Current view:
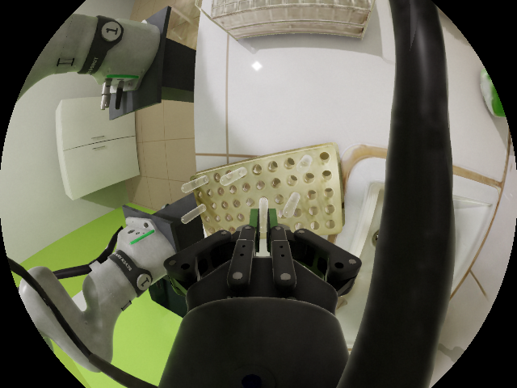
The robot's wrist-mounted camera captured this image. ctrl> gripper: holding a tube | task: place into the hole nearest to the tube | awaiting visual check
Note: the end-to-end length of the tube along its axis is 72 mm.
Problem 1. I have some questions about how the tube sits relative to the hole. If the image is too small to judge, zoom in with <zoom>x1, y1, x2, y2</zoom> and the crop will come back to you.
<zoom>230, 150, 330, 250</zoom>
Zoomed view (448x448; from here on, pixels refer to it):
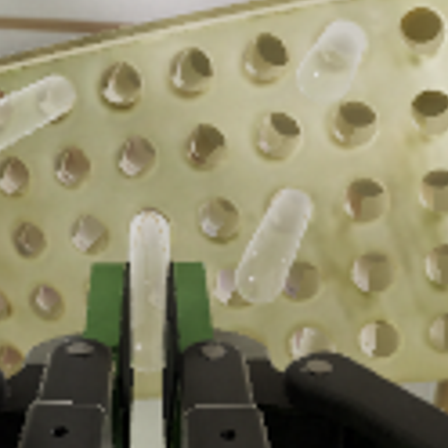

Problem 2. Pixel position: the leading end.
(149,229)

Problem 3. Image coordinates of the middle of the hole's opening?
(151,226)

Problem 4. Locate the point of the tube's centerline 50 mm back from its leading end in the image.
(148,310)

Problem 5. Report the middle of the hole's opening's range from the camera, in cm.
23.6 cm

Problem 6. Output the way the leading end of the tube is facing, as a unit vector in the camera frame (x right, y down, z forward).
[0.03, -0.34, 0.94]

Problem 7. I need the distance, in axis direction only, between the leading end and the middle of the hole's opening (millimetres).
2.7 mm

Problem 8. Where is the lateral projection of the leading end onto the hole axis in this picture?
(148,229)

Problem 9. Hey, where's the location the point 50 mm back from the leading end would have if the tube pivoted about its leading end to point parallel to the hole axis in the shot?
(83,305)

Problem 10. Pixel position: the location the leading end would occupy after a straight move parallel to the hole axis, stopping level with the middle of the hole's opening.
(152,226)
